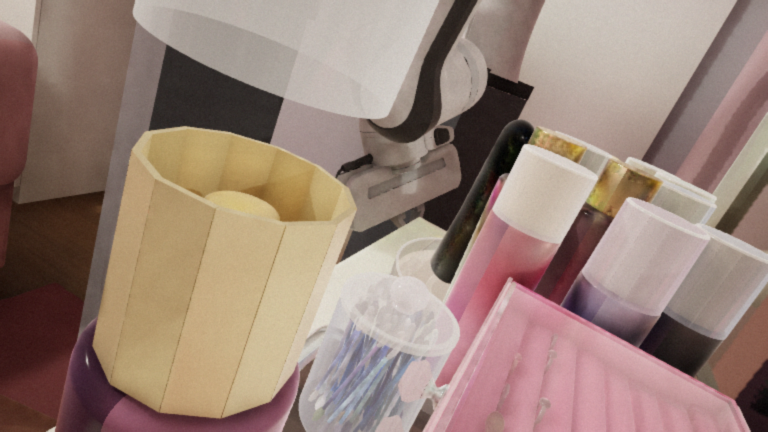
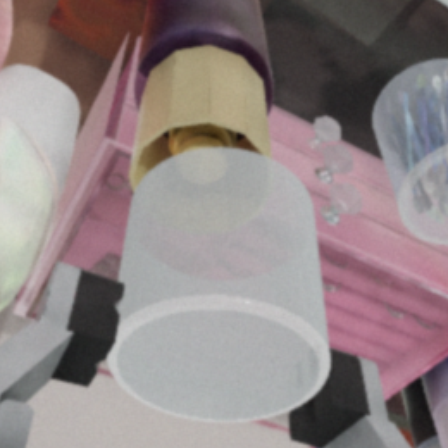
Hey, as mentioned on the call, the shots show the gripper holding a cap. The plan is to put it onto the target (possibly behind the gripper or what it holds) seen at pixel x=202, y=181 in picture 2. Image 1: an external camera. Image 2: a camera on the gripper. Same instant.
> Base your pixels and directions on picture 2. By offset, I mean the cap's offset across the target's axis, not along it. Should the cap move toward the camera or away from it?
away
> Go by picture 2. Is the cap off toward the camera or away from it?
toward
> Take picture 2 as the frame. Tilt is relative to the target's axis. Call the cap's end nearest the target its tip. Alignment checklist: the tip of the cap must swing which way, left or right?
left
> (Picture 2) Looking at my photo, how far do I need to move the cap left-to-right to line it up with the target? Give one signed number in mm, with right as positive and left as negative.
-5.5 mm
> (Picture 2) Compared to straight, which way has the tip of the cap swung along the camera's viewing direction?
Toward the camera
